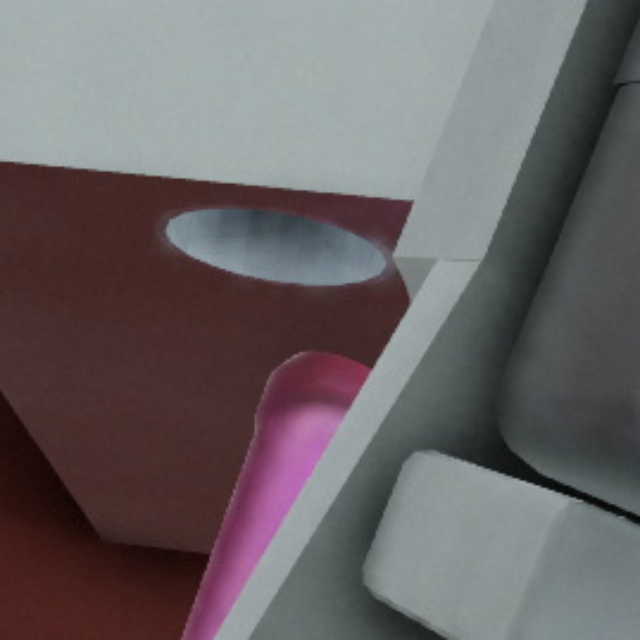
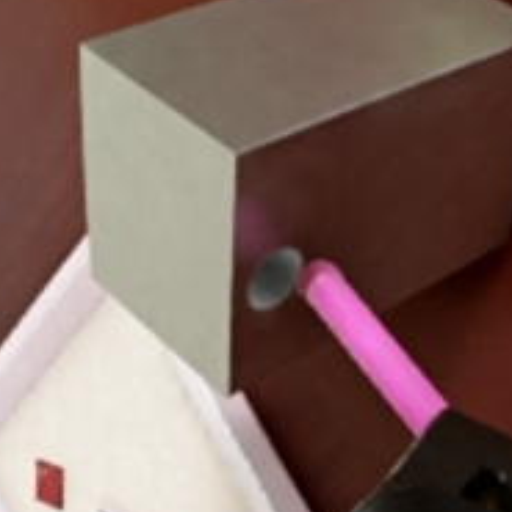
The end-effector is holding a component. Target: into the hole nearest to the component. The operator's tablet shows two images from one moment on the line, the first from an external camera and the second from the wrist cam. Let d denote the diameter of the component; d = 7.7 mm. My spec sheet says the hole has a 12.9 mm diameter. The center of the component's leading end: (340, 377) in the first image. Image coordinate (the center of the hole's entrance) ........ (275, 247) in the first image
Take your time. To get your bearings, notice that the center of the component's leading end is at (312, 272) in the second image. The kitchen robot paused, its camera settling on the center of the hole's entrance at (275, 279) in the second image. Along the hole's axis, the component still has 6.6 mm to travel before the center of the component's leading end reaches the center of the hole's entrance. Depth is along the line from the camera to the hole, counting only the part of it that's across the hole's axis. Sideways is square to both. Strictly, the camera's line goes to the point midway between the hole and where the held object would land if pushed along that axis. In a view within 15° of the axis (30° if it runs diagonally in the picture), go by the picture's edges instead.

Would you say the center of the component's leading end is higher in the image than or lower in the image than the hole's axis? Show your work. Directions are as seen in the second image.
Leading end at (312, 272), hole at (275, 279)
Gap along the axis ≈ 6.6 mm
Pushed straight in, it lands at (288, 254)
Its miss has a component of 27.2 px toward the top of the picture
Scale that way ≈ 5.42 px/mm
Offset = 27.2 / 5.42 = 5.0 mm
So: higher
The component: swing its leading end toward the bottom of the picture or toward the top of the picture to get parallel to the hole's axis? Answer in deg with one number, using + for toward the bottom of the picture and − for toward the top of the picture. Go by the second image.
12
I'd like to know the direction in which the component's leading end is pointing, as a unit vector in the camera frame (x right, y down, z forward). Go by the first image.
[0.36, -0.82, 0.45]
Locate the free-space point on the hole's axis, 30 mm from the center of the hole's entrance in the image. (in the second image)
(389, 367)
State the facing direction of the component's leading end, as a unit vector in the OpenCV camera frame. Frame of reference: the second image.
[-0.59, -0.67, 0.46]
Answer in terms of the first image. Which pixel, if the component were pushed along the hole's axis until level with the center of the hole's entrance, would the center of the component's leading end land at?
(356, 270)
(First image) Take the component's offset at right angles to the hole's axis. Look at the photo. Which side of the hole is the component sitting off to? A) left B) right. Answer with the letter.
B
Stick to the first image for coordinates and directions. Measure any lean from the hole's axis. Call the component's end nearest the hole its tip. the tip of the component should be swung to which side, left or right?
left
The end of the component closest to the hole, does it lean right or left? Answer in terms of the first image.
It leans right.
